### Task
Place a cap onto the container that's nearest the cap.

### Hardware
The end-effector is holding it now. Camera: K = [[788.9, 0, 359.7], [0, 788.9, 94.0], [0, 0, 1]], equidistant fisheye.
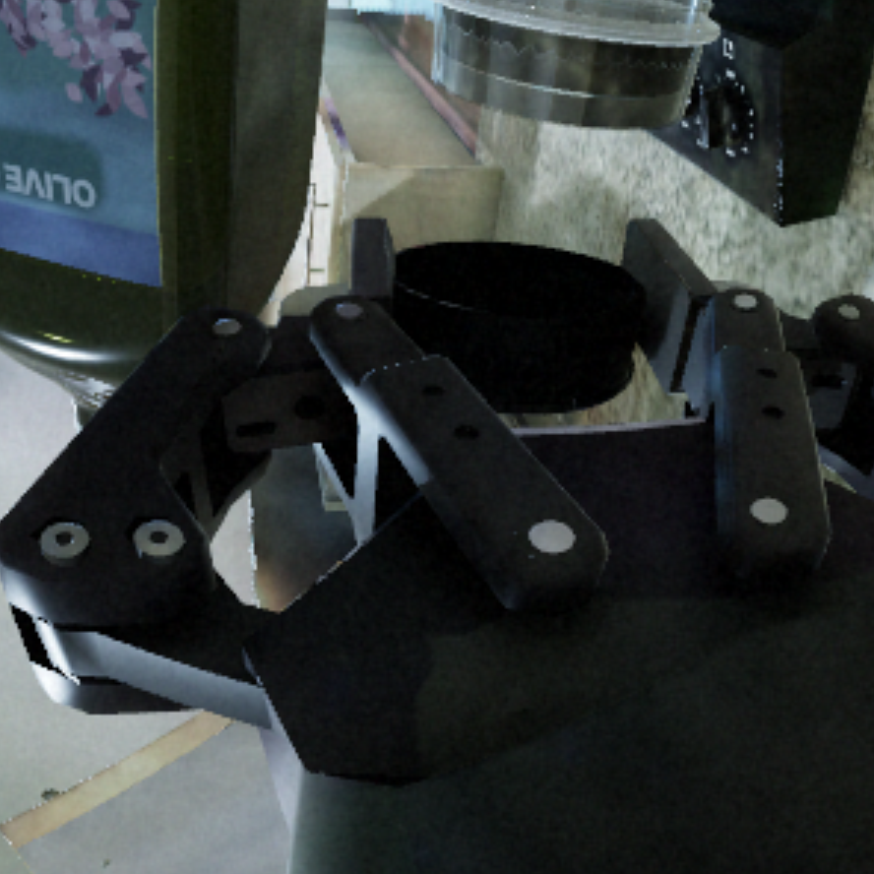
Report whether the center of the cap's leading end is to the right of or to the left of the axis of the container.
Left
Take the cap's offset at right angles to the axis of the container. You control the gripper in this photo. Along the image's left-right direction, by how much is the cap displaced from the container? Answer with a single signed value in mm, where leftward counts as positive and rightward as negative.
+2.7 mm
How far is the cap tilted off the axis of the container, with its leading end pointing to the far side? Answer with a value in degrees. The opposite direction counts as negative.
11
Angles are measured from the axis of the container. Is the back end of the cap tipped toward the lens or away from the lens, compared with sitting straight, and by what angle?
Toward the lens, 11°
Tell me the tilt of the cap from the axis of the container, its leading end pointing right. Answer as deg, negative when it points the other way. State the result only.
-4
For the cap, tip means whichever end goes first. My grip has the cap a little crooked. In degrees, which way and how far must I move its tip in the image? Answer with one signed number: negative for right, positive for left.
-4°
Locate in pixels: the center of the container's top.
[558, 91]
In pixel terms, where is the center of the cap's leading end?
[514, 273]
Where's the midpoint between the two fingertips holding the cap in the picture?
[504, 255]
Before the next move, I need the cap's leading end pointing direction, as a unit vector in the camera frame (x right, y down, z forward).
[0.07, -1.00, -0.07]
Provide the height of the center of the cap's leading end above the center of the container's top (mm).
39.0 mm
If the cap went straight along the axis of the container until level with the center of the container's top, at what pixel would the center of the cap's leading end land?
[544, 89]
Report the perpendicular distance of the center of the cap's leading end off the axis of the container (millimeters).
2.7 mm
